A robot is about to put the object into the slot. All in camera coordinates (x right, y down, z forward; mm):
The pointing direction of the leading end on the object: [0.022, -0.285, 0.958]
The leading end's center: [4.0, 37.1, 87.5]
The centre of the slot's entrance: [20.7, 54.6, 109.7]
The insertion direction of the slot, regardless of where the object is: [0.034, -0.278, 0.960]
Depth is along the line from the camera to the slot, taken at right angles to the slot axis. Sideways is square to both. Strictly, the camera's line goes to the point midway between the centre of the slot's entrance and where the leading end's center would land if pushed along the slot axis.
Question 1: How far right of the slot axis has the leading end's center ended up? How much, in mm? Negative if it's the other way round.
-13.0
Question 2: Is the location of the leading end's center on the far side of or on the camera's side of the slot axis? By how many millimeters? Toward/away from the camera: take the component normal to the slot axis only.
24.8 mm to the camera's side
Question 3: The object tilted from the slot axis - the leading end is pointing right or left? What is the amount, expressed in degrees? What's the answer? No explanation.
1° left
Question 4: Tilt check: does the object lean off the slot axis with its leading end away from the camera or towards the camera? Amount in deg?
0°
